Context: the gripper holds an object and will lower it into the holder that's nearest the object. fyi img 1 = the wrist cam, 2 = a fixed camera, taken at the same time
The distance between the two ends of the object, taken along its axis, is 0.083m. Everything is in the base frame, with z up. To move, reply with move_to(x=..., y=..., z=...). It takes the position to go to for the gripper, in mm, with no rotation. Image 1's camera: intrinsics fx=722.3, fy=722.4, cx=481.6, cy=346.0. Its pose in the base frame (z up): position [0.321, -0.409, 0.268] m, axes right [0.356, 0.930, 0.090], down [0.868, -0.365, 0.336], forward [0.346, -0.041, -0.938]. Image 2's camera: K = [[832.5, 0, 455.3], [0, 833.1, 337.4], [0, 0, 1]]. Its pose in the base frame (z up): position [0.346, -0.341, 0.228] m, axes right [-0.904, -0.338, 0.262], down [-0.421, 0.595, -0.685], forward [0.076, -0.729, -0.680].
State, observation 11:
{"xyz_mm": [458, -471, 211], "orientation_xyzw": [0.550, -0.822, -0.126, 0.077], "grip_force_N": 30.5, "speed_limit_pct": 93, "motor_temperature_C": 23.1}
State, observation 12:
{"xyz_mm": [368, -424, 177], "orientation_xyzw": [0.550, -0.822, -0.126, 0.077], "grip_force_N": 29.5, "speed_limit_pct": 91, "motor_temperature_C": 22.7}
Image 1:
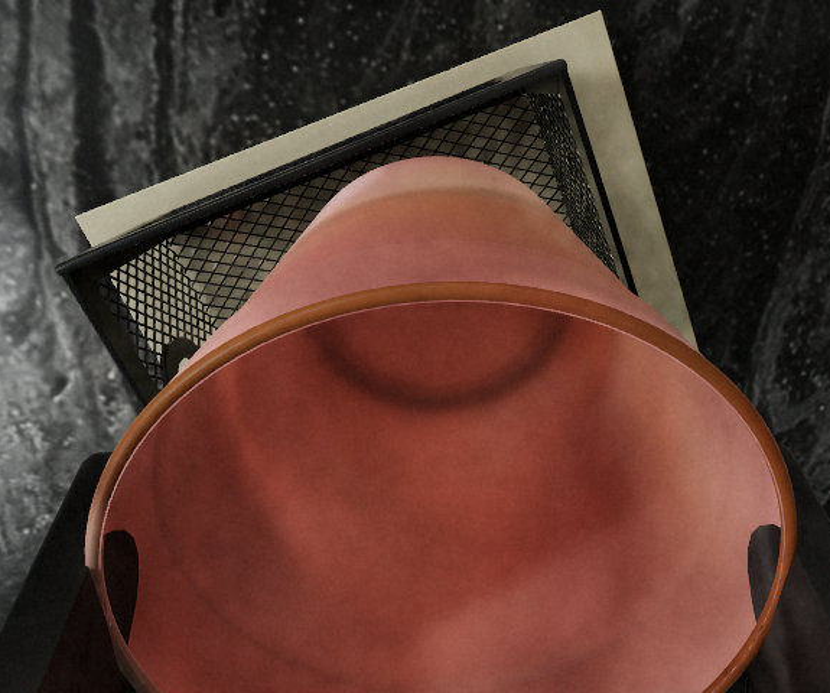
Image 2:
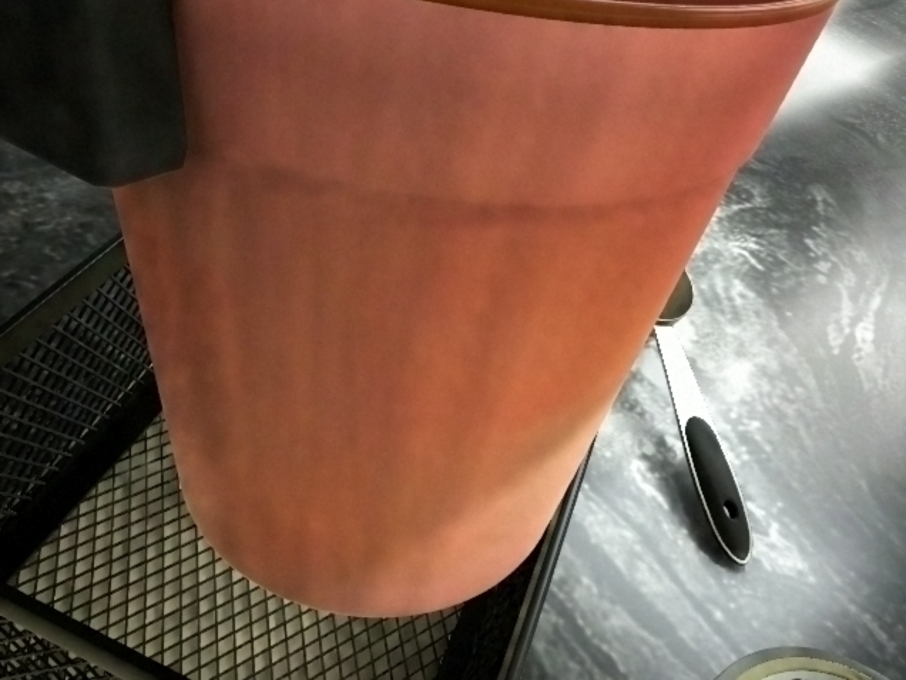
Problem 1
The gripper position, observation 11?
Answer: [458, -471, 211]

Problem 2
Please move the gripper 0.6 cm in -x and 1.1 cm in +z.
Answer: move_to(x=362, y=-424, z=188)

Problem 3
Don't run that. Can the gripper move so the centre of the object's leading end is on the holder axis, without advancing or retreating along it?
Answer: move_to(x=384, y=-439, z=177)
